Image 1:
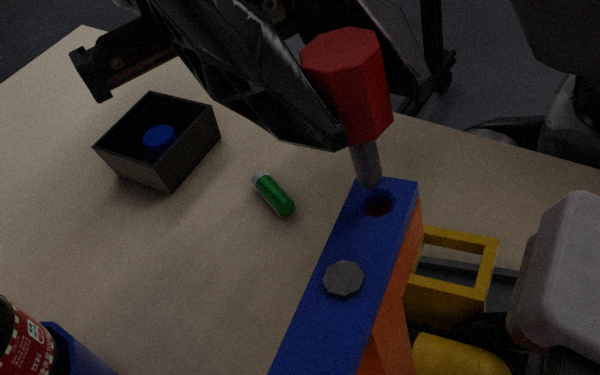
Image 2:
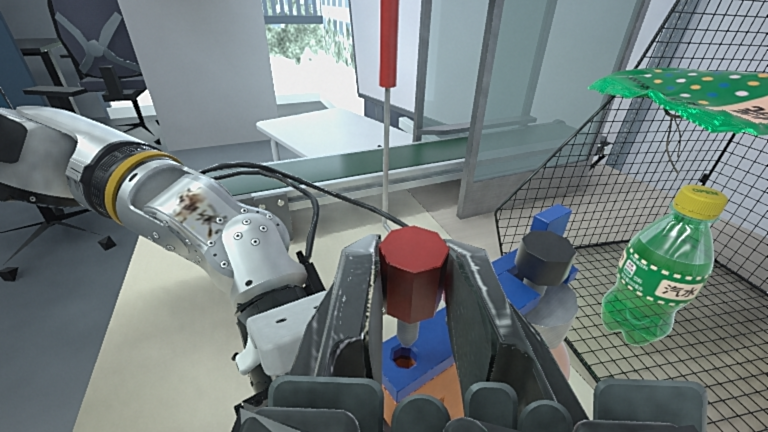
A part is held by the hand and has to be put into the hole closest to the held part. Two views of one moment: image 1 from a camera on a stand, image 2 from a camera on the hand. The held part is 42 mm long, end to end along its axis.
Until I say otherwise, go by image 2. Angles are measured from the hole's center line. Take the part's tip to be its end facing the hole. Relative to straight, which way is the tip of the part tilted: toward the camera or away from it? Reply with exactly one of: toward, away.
away

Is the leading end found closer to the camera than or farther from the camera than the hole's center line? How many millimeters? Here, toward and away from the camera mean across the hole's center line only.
0 mm
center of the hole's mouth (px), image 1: (376, 202)
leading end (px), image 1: (371, 184)
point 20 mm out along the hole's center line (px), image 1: (366, 152)
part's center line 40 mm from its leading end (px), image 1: (340, 56)
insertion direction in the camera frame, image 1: [0.23, 0.65, 0.72]
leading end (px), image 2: (406, 341)
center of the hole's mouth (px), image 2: (404, 355)
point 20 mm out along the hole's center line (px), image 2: (408, 315)
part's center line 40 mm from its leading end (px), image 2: (413, 252)
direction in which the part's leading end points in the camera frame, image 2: [-0.01, 0.80, 0.60]
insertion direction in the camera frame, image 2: [-0.02, 0.84, 0.54]
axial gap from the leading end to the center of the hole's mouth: 8 mm
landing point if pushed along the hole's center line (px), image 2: (405, 356)
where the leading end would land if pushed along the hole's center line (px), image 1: (375, 202)

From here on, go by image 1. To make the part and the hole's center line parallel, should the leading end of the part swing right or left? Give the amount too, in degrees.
left, 2°

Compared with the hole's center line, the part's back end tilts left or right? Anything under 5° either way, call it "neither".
neither
